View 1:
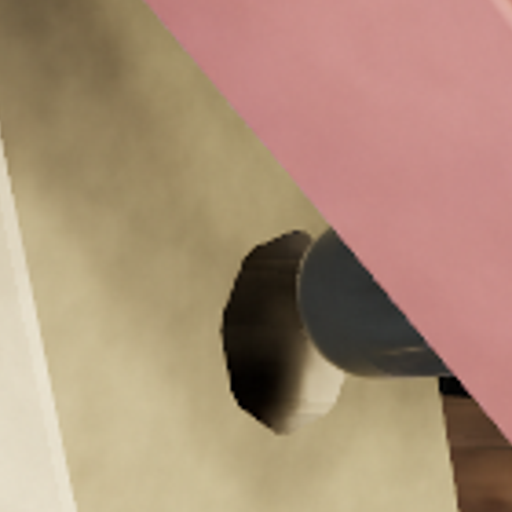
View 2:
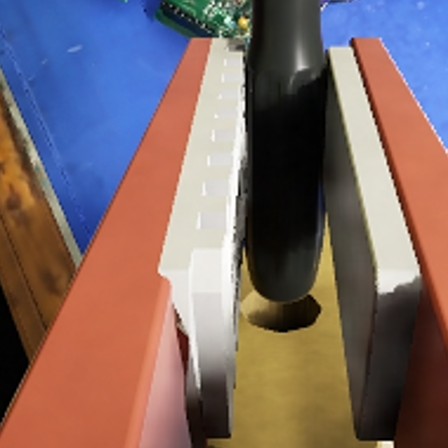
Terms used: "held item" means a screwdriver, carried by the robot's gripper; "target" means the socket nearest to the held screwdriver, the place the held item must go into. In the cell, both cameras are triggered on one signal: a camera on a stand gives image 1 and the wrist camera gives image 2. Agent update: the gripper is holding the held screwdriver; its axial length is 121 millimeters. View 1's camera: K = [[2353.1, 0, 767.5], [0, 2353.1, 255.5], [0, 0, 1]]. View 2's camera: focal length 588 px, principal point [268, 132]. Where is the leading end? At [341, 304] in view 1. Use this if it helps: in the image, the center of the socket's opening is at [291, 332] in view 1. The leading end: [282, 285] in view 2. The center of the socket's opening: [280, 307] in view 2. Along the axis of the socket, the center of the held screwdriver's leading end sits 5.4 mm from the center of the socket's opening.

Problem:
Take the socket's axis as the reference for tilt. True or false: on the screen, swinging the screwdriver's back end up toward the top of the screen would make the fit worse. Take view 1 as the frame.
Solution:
True
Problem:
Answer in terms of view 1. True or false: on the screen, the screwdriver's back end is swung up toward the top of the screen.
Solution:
True
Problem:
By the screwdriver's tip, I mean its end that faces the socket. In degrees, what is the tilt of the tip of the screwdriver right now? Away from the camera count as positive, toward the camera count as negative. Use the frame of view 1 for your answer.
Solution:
+8°
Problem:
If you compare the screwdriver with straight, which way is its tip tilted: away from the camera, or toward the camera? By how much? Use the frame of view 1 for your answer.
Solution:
Away from the camera, 8 degrees
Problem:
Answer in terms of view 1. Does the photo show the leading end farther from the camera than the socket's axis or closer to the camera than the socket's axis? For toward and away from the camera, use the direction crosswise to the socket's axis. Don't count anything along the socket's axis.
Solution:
closer
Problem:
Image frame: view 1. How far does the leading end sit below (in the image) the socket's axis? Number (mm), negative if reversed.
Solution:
-1.9
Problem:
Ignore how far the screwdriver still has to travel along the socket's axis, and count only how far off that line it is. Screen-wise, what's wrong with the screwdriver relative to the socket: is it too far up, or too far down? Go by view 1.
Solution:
It's too far up on the screen.
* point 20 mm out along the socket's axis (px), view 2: [284, 189]
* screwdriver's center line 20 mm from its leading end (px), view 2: [284, 175]
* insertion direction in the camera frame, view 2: [-0.02, 0.96, 0.28]
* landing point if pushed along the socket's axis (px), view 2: [281, 317]
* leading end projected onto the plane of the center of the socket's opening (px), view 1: [273, 301]
